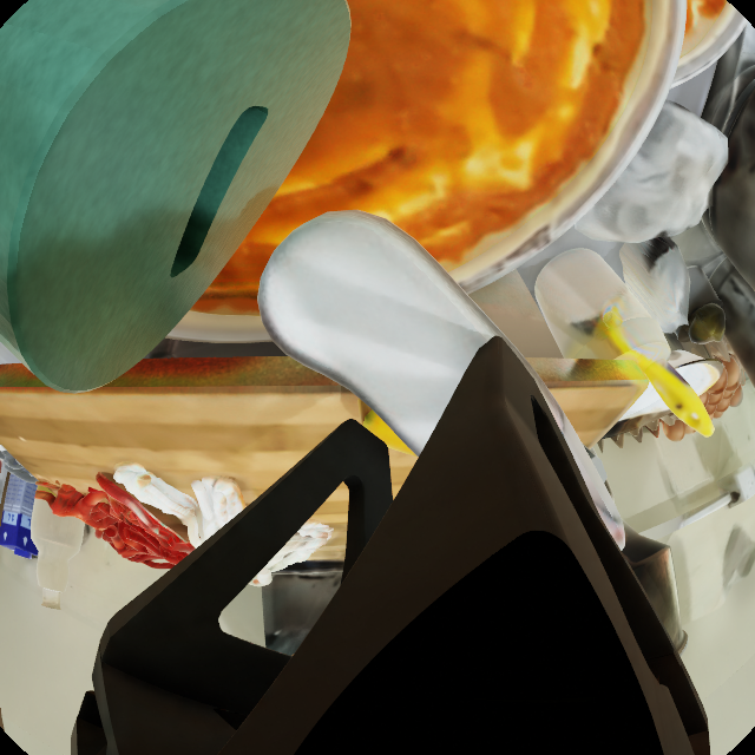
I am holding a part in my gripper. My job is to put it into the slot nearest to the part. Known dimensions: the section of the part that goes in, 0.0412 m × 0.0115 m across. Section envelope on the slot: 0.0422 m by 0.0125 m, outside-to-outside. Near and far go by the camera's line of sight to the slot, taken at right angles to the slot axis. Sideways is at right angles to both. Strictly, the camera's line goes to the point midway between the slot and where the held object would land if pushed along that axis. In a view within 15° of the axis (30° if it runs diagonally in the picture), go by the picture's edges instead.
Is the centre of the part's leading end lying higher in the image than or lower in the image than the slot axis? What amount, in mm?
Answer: Higher, 0.5 mm

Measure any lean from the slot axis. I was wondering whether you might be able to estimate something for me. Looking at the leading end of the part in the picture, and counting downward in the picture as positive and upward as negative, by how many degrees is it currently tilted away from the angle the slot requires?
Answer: -12°

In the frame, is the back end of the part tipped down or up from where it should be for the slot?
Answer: down

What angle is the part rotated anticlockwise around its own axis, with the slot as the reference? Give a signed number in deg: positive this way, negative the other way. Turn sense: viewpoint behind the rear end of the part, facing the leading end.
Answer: 10

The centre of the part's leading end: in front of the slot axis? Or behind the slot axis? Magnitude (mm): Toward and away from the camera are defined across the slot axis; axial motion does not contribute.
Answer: In front, 0.4 mm

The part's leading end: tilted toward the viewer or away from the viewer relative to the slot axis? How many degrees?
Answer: Toward, 1 deg
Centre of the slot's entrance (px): (212, 196)
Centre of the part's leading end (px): (284, 240)
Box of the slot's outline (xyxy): [170, 106, 266, 276]
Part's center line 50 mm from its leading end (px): (438, 406)
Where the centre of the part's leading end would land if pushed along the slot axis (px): (213, 193)
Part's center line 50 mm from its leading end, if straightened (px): (469, 374)
